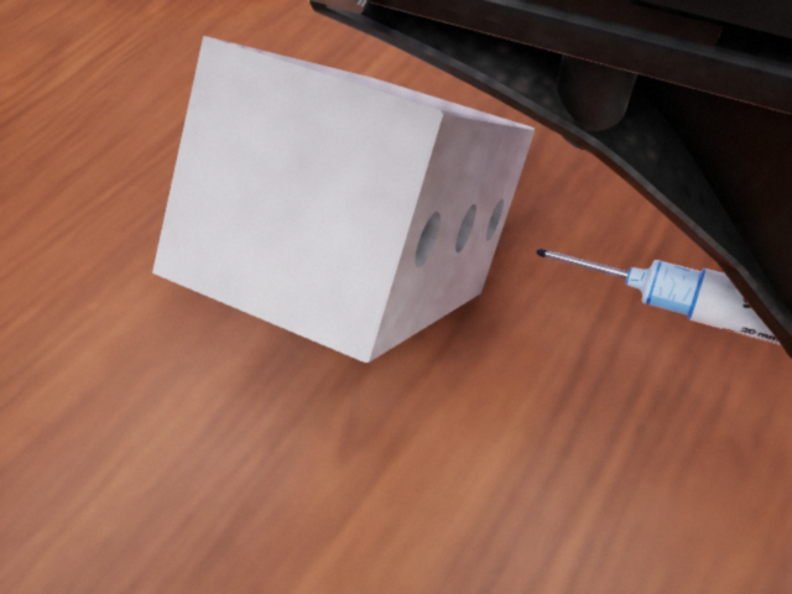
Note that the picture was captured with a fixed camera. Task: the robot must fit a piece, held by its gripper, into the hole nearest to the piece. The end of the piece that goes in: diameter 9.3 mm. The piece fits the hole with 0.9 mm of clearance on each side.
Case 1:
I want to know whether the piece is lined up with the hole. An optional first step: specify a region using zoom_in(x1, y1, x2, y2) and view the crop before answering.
zoom_in(340, 20, 700, 380)
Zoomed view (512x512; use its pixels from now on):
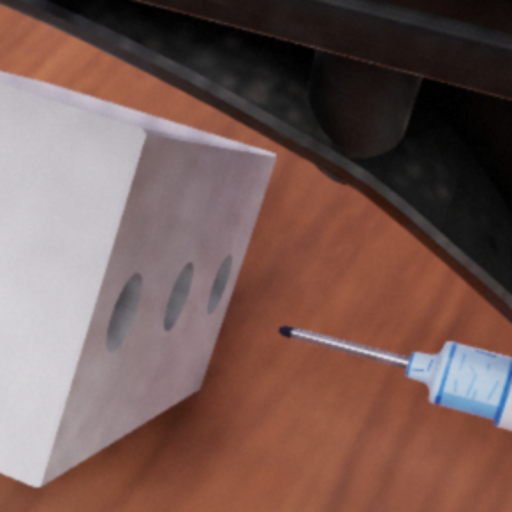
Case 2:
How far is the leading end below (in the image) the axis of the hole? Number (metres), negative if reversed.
-0.0005
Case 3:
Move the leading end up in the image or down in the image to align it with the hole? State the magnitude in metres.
down, 0.0005 m
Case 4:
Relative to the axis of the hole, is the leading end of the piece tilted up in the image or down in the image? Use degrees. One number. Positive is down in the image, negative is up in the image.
5
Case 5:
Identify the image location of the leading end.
(279, 329)
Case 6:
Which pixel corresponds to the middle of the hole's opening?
(178, 297)
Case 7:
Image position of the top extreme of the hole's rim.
(191, 262)
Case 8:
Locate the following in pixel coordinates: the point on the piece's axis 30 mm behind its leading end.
(484, 384)
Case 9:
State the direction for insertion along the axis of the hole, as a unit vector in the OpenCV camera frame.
[-0.89, -0.35, 0.28]
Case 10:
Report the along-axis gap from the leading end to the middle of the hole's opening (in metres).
0.0160 m
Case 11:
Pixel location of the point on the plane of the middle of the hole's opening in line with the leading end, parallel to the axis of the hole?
(180, 294)
